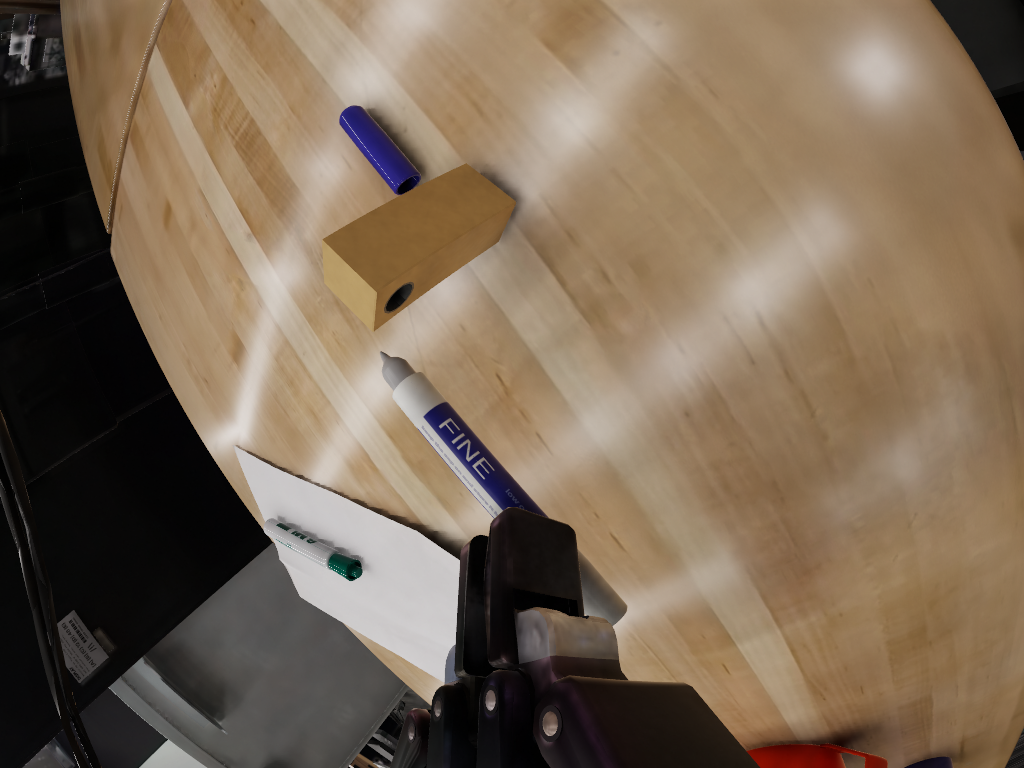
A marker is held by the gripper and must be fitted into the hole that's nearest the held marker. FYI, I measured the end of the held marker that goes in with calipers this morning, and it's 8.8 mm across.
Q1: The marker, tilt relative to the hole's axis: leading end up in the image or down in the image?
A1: Up
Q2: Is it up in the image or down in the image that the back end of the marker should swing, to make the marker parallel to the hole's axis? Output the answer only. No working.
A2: Up
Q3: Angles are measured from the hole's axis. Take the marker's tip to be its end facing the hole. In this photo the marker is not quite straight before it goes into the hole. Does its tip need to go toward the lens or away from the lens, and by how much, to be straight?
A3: Toward the lens, 11°
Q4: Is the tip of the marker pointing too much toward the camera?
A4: No
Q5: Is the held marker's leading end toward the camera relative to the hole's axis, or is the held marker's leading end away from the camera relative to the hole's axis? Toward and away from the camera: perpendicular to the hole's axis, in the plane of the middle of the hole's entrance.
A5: Away
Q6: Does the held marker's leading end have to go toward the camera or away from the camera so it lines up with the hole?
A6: Toward
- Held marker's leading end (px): (380, 351)
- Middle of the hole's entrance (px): (399, 297)
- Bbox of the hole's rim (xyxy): [385, 283, 412, 311]
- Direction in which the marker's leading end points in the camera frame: [-0.66, -0.71, 0.25]
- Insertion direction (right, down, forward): [-0.73, -0.68, 0.05]
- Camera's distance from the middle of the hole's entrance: 13.3 cm
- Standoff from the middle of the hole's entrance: 5 mm
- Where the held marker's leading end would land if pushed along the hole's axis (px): (369, 340)
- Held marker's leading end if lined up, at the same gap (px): (411, 309)
